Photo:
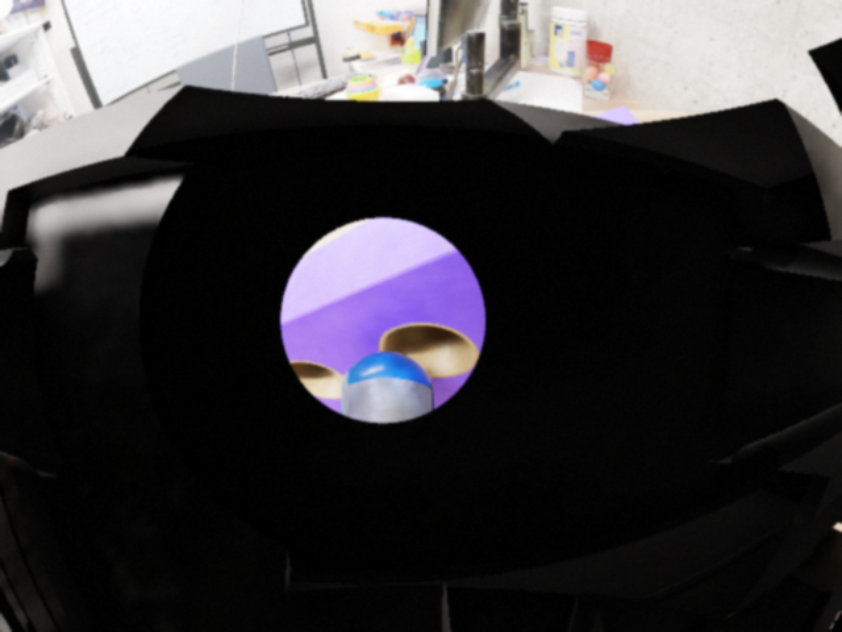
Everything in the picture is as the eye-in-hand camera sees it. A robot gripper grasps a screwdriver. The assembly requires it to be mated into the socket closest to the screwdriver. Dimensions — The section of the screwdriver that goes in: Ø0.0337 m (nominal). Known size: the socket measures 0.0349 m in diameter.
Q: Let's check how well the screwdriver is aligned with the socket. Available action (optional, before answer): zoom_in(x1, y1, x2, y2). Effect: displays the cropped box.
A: zoom_in(290, 230, 550, 490)
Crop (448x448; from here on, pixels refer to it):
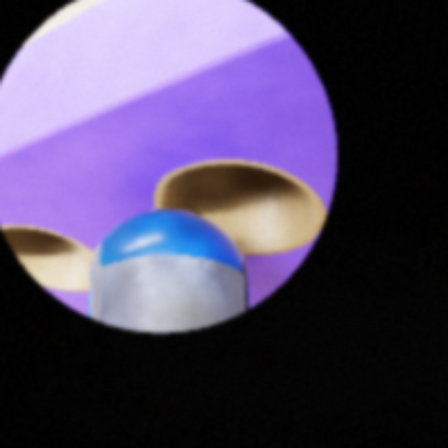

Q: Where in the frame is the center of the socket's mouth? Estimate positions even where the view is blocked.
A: (238,212)

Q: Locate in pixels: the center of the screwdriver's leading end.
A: (167,222)

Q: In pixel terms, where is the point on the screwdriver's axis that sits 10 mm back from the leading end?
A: (167,262)

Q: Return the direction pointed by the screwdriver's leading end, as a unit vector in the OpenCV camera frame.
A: [-0.05, -0.82, 0.57]

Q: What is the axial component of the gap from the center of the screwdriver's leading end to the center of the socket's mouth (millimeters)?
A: 3.0

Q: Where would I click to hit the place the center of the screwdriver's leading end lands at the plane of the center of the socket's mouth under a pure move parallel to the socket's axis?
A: (169,210)

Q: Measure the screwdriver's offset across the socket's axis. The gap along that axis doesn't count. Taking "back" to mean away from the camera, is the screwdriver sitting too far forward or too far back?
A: too far back

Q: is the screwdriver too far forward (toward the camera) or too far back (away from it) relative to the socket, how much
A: too far back, 4.4 mm

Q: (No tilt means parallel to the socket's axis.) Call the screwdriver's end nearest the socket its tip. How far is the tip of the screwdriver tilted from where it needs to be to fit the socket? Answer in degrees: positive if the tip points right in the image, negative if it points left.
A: -11°

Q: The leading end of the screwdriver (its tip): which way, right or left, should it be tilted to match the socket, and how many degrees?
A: Right, 11°

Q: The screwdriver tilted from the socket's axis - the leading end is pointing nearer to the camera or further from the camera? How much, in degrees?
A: 2 deg nearer

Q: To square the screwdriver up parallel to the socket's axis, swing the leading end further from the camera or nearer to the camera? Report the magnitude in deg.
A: 2 deg further
